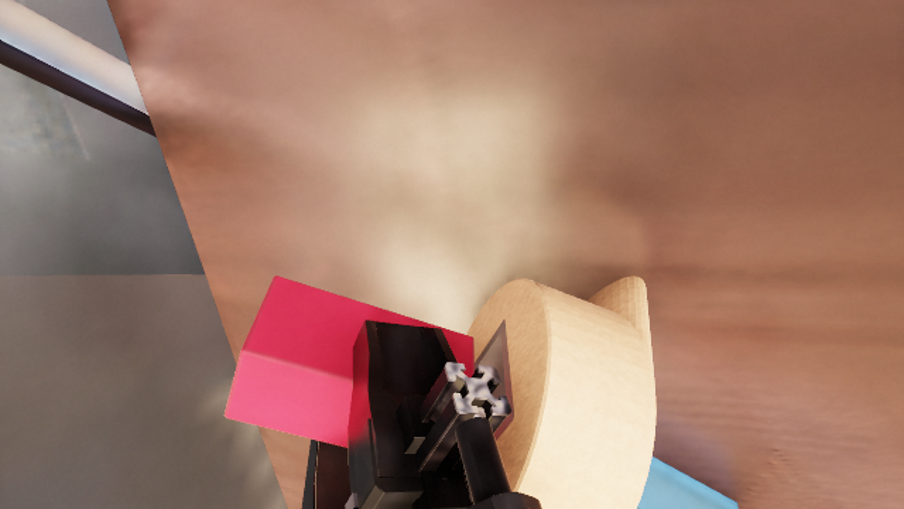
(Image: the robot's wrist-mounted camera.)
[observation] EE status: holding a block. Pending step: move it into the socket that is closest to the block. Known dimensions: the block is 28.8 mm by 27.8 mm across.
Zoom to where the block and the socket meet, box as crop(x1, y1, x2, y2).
crop(160, 139, 530, 509)
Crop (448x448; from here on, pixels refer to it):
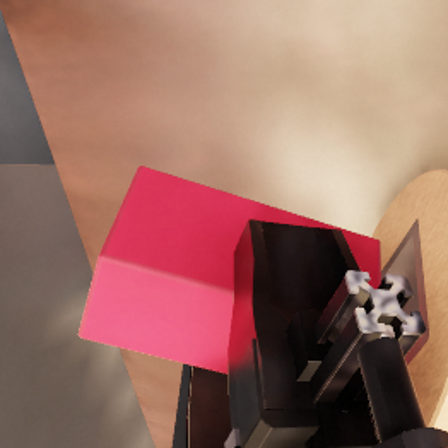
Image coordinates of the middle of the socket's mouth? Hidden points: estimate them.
(386, 321)
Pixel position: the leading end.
(358, 319)
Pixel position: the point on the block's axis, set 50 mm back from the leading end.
(154, 262)
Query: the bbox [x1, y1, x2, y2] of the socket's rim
[359, 234, 421, 412]
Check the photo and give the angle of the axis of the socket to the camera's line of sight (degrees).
69°
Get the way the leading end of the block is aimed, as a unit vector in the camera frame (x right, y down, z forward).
[0.92, 0.32, 0.23]
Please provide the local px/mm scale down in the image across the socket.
4.4
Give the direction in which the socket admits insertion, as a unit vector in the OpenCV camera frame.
[0.91, 0.35, 0.22]
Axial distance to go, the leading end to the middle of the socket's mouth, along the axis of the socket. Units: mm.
4 mm
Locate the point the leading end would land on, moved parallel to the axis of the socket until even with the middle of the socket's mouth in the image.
(374, 324)
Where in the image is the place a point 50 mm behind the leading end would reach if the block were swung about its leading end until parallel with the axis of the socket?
(156, 256)
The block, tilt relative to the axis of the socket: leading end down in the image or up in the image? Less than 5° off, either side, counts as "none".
none
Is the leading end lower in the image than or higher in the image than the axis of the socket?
lower
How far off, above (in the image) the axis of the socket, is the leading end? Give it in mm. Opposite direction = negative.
-2
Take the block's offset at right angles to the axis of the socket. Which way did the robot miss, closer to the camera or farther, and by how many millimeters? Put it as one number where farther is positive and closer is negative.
+8 mm
